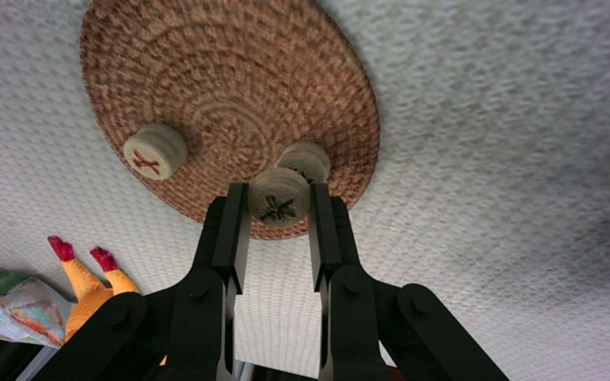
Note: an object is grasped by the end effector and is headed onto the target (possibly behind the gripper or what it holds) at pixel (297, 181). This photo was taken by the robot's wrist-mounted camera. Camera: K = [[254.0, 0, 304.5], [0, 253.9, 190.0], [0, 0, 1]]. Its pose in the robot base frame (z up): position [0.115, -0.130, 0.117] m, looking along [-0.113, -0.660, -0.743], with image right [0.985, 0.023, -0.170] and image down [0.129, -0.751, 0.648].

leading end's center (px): [279, 192]
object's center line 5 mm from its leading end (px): [279, 199]
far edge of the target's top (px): [291, 198]
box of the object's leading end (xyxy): [249, 165, 309, 216]
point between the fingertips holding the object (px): [279, 209]
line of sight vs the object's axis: 32 deg
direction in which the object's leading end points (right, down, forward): [-0.07, -0.52, 0.85]
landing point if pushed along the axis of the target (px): [287, 172]
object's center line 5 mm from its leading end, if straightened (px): [276, 200]
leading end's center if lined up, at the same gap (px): [291, 201]
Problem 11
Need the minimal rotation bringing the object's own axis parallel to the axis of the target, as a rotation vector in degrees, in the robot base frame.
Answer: [10, -13, 0]
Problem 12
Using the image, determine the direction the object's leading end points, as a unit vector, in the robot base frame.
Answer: [-0.23, -0.17, -0.96]
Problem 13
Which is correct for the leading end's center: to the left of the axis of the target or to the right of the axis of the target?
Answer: left
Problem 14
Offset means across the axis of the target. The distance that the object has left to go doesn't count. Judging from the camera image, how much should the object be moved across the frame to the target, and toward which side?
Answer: 6.0 mm toward the right
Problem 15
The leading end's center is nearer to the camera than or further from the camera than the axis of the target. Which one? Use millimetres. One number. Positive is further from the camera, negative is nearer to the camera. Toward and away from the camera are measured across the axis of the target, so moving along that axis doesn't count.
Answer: -2.7
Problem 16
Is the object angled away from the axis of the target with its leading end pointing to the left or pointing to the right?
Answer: left
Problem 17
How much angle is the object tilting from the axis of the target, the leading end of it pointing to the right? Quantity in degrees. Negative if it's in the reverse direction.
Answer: -10
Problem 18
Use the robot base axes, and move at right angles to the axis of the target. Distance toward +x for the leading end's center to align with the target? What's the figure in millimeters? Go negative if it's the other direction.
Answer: 5.1
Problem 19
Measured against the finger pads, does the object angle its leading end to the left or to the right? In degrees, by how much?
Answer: 0 deg
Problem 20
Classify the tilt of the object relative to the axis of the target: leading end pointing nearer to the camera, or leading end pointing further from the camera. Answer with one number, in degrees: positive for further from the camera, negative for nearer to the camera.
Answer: 13
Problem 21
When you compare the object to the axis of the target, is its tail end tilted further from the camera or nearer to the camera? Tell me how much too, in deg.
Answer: nearer, 13 deg
